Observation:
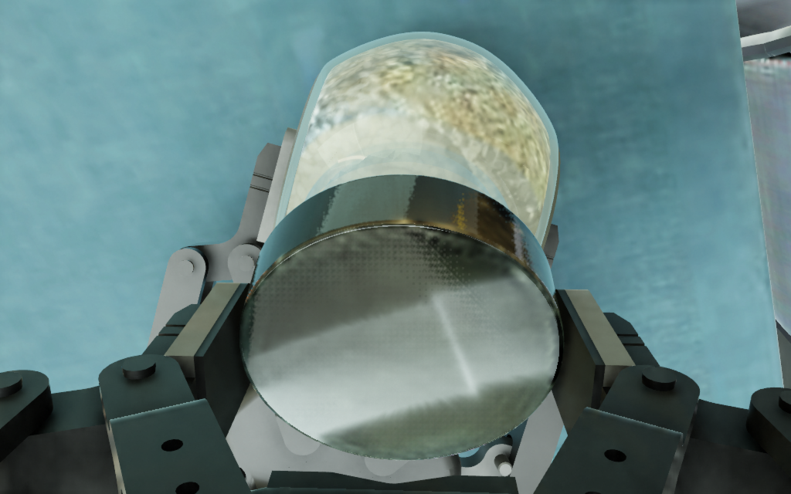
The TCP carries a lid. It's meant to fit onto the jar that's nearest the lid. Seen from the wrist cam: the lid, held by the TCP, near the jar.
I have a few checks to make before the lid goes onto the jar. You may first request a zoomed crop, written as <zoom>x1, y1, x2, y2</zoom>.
<zoom>110, 0, 580, 470</zoom>
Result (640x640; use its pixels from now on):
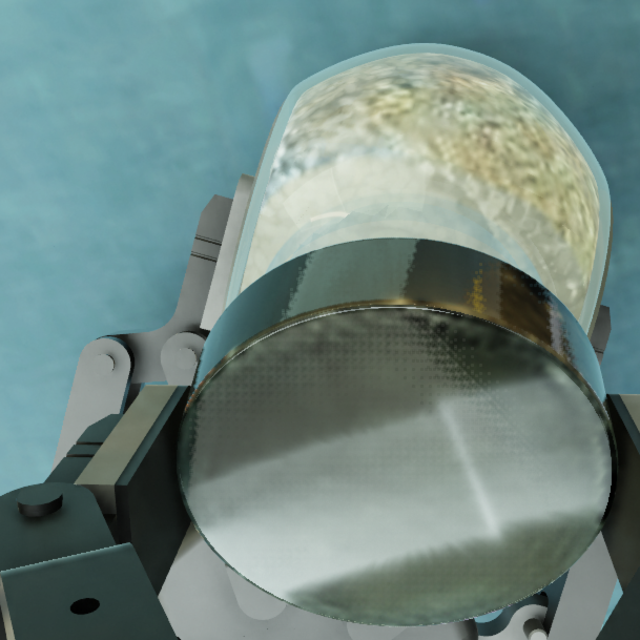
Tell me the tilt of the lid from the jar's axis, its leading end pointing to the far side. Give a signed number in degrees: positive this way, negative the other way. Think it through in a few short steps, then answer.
Leading end at [398, 411]
10 mm back along its center line: [396, 453]
If it were straight, that would be at [395, 443]
The difference has a component of 10.5 px to the far side
At about 5.65 px/mm, that's 10.5 / 5.65 = 1.9 mm
Its back end leans asin(1.9 / 10) = 11° that way, so its leading end points to the near side
Answer: -11
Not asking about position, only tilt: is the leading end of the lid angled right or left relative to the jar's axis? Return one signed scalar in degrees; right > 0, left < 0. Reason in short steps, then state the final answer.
Leading end at [398, 411]
10 mm back along its center line: [396, 453]
If it were straight, that would be at [395, 443]
The difference has a component of 1.9 px right
At about 6.57 px/mm, that's 1.9 / 6.57 = 0.3 mm
Its back end leans asin(0.3 / 10) = 2° that way, so its leading end points left
Answer: -2
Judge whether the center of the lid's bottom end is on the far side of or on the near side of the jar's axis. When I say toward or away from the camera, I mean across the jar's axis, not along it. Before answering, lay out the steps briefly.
Leading end at [398, 411], jar at [398, 374]
Gap along the axis ≈ 24.2 mm
Pushed straight on, it lands at [403, 347]
Its miss has a component of 27.5 px to the near side
Scale that way ≈ 4.85 px/mm
Offset = 27.5 / 4.85 = 5.7 mm
Answer: near side
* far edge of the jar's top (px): [386, 510]
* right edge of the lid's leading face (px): [599, 424]
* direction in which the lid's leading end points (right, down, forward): [0.03, -0.58, 0.81]
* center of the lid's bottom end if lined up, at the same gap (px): [392, 441]
